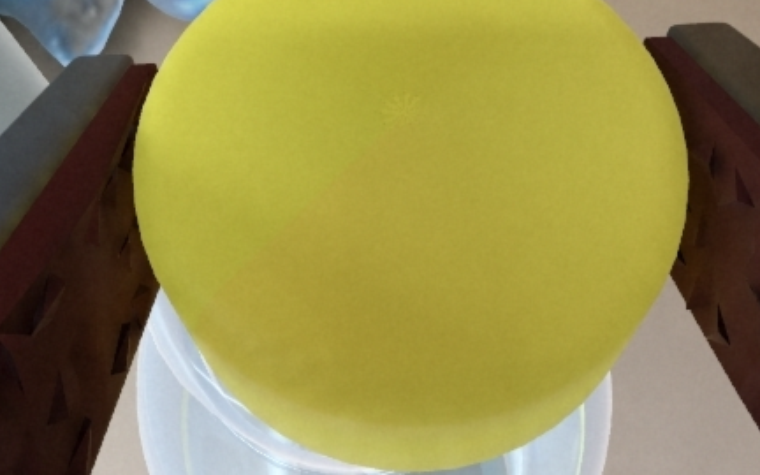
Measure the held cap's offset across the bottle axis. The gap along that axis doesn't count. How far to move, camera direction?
1 mm away from the camera.

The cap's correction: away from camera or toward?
Away from the camera.

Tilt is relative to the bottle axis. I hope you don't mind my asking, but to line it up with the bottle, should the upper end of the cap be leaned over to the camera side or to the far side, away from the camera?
Camera side

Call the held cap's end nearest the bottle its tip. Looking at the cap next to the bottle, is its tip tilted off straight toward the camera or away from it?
Its tip is tilted off toward the camera.

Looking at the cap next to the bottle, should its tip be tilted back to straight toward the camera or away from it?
Its tip should be tilted back away from the camera.

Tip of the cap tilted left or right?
Left

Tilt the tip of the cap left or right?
Right

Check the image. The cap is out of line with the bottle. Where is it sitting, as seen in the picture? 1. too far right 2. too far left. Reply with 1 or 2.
1
